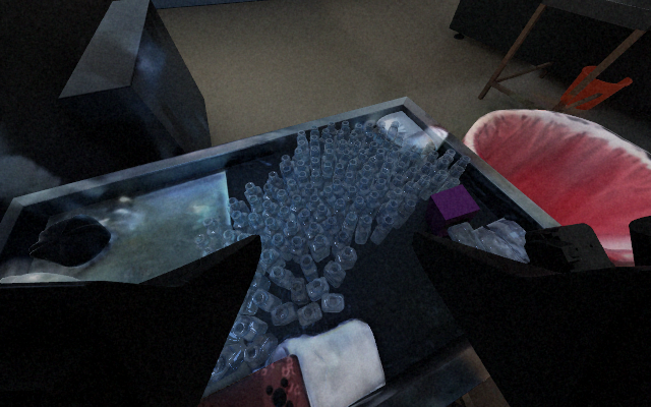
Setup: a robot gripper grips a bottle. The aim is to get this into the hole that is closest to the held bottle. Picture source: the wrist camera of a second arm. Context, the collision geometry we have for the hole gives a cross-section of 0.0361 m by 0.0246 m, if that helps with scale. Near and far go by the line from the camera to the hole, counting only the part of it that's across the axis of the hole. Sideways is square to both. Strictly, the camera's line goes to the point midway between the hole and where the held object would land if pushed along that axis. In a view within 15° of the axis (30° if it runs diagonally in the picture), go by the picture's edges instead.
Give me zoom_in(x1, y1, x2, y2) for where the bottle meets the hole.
zoom_in(410, 190, 520, 300)
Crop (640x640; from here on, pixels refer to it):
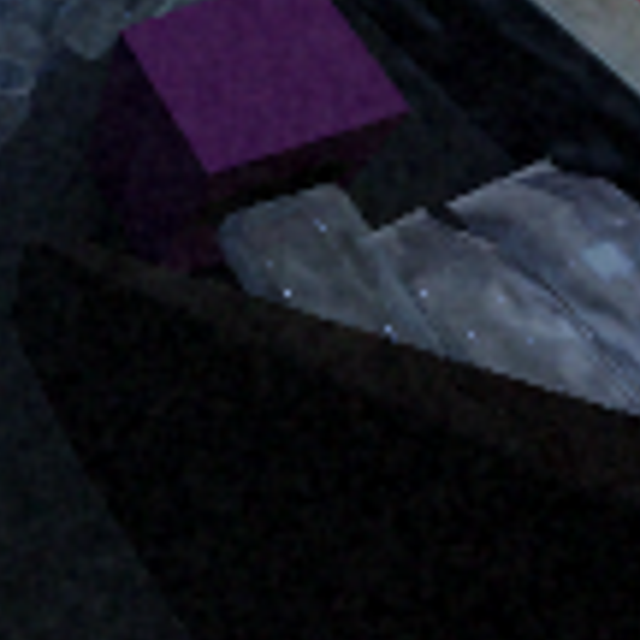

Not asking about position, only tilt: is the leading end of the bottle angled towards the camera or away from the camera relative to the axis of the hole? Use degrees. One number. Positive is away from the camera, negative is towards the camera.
1

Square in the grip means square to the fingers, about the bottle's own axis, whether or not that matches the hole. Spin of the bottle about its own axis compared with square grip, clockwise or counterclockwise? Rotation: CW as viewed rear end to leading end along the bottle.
counterclockwise

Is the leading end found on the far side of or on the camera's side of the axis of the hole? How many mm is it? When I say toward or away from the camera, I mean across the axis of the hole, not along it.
Unclear from this view: probably between 6.0 mm to the camera's side and 23.0 mm to the far side. I'd look again from closer, or from another side.

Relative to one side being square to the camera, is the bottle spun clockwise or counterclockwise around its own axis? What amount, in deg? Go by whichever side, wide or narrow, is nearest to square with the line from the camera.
19° clockwise
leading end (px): [273, 209]
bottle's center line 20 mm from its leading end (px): [311, 268]
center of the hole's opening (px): [272, 193]

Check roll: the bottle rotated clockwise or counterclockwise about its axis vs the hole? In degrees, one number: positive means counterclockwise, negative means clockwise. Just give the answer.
1
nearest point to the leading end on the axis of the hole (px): [279, 204]

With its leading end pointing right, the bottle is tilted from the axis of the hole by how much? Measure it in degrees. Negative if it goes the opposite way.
0
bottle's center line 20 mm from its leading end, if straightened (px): [311, 268]
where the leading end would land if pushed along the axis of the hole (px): [266, 198]
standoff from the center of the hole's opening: 3.8 mm
